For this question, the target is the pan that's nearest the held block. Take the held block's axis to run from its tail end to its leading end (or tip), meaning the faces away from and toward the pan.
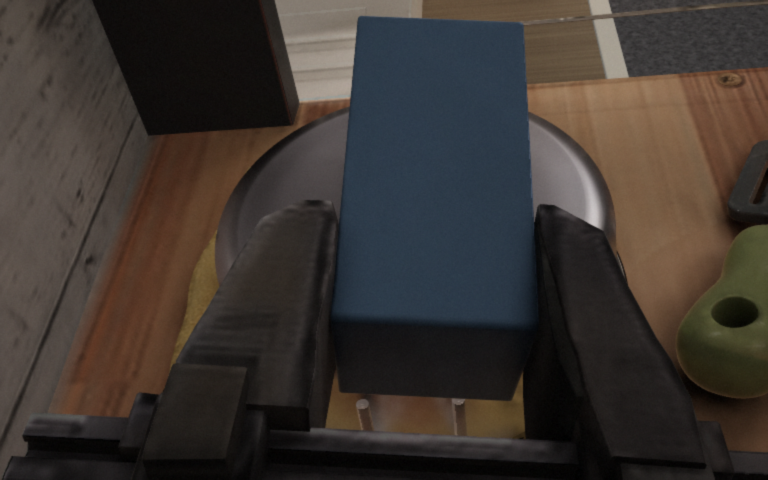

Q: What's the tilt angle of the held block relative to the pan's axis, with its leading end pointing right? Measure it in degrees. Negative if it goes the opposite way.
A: -7
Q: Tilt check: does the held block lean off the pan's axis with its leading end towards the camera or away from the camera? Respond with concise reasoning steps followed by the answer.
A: If it were straight, the held block would be seen about 44° from end-on
It's seen about 31° from end-on
Its tail end leans 44 - 31 = 13° towards the camera, so its leading end points away from the camera
Answer: away
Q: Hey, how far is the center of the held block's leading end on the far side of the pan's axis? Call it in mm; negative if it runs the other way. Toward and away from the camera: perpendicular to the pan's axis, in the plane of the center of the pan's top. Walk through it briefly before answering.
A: Leading end at (428, 247), pan at (407, 202)
Gap along the axis ≈ 11.8 mm
Pushed straight on, it lands at (434, 287)
Its miss has a component of 87.5 px towards the camera
Scale that way ≈ 3.35 px/mm
Offset = 87.5 / 3.35 = 26.1 mm
Answer: -26.1
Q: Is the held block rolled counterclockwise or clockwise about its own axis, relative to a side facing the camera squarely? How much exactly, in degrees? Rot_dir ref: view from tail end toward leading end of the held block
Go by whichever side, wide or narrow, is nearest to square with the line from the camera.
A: counterclockwise, 4°
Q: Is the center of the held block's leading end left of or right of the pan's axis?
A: right
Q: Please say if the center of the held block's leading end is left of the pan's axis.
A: no
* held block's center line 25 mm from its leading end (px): (436, 169)
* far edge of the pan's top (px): (393, 92)
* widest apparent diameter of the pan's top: 385 px
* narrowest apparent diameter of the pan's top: 262 px
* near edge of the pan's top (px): (427, 356)
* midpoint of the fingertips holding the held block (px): (433, 251)
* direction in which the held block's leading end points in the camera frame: [-0.01, 0.52, 0.85]
